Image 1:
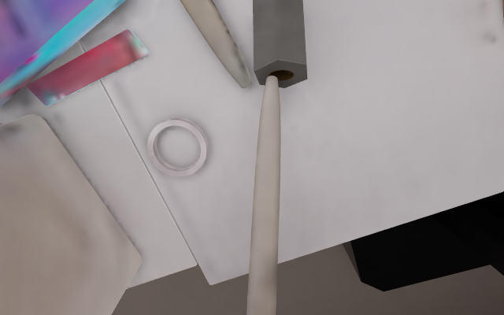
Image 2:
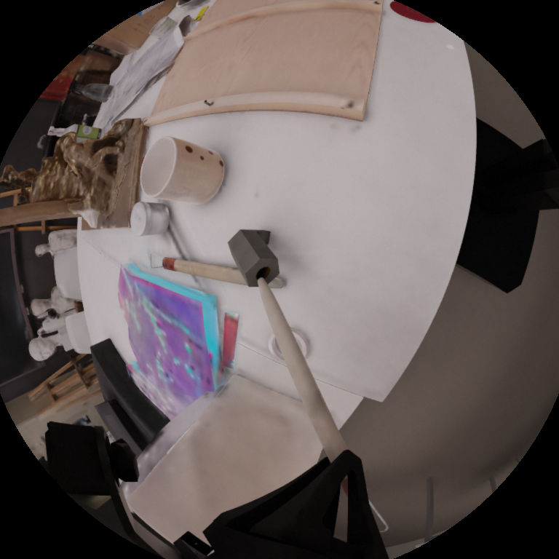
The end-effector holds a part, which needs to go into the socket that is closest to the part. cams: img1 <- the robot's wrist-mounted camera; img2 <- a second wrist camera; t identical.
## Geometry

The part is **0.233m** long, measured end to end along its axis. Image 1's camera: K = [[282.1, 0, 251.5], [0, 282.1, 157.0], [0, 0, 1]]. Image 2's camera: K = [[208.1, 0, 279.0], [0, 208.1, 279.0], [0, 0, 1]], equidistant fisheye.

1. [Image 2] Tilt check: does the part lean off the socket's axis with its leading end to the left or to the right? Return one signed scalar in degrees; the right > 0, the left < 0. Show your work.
Leading end at x=260, y=279
50 mm back along its center line: x=278, y=321
If it were straight, that would be at x=285, y=318
The difference has a component of 7.1 px to the left
At about 1.23 px/mm, that's 7.1 / 1.23 = 5.8 mm
Its rear end leans asin(5.8 / 50) = 7° that way, so its leading end points to the right
So: 7
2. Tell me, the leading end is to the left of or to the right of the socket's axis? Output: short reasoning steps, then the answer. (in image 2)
Leading end at x=260, y=279, socket at x=263, y=273
Gap along the axis ≈ 1.2 mm
Pushed straight in, it lands at x=259, y=278
Its miss has a component of 5.5 px to the left
Scale that way ≈ 1.05 px/mm
Offset = 5.5 / 1.05 = 5.2 mm
So: Left
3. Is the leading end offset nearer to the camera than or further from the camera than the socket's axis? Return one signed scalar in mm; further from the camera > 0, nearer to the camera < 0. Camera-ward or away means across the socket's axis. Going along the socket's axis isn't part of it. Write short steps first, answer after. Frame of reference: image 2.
Image 2: leading end at x=260, y=279, socket at x=263, y=273
Image 1: leading end at x=272, y=77, socket at x=281, y=75
Let g be the gap along the axis, d the offset away from image 2's camera, and s the offset to the right in image 2
s ≈ -5.2 mm
In image 2 it looks 3.2 mm out along the axis: 0.75 g + 0.67 d + 0.01 s = 3.2
In image 1 it looks -6.2 mm across the axis (right is positive): -0.66 d + 0.75 s = -6.2
Solving: g = 1.2 mm, d = 3.5 mm
So: 3.5
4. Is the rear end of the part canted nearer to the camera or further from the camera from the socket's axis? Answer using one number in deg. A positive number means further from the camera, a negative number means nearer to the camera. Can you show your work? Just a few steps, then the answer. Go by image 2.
If it were straight, the part would be seen about 49° from end-on
It's seen about 47° from end-on
Its rear end leans 49 - 47 = 2° nearer to the camera, so its leading end points further from the camera
So: -2
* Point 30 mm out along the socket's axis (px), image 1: x=282, y=117
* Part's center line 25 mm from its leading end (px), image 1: x=270, y=110
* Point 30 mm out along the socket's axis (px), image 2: x=277, y=295
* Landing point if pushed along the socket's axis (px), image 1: x=272, y=75
